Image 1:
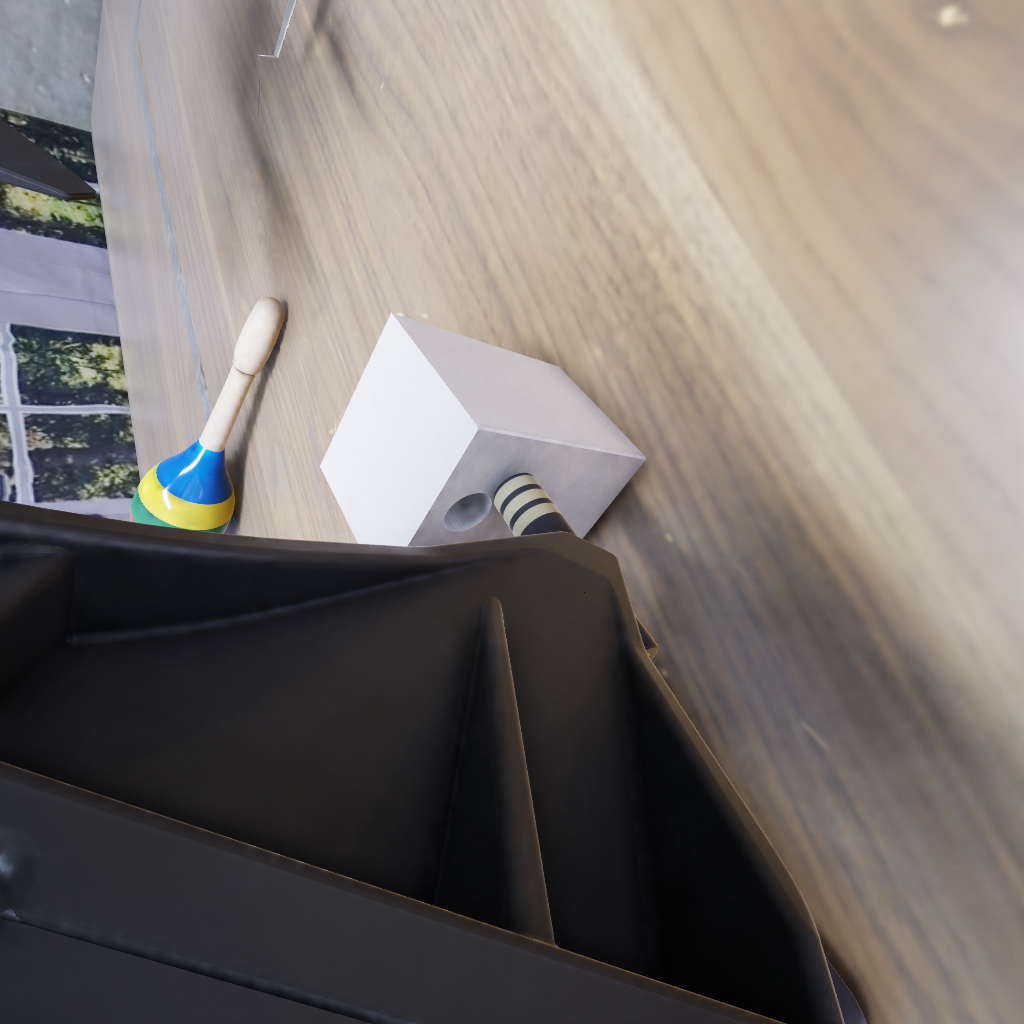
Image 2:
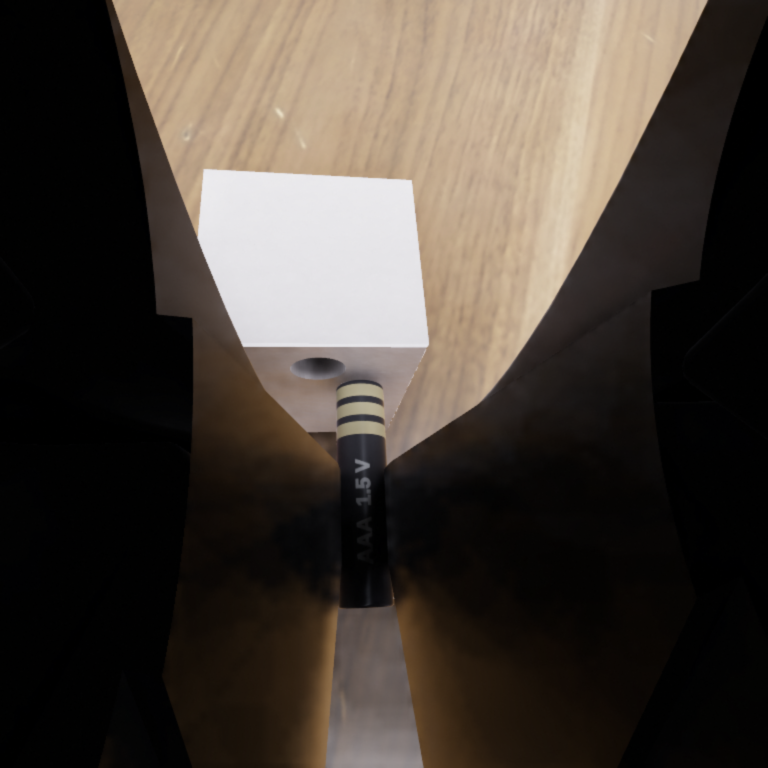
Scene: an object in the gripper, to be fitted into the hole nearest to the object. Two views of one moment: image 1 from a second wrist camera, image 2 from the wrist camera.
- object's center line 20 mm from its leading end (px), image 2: x=362, y=475

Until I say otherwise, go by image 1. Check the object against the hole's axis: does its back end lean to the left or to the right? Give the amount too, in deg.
left, 2°

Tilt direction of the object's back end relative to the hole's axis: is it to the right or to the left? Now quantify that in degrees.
left, 2°
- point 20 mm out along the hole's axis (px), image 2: x=319, y=465
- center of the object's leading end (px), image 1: x=511, y=486
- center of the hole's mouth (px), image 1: x=468, y=512
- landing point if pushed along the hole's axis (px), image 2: x=359, y=379
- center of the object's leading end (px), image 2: x=359, y=384
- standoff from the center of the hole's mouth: 1 mm
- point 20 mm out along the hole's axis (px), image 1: x=515, y=584
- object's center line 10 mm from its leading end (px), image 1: x=534, y=520
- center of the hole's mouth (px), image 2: x=318, y=369
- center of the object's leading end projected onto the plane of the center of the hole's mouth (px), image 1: x=508, y=483
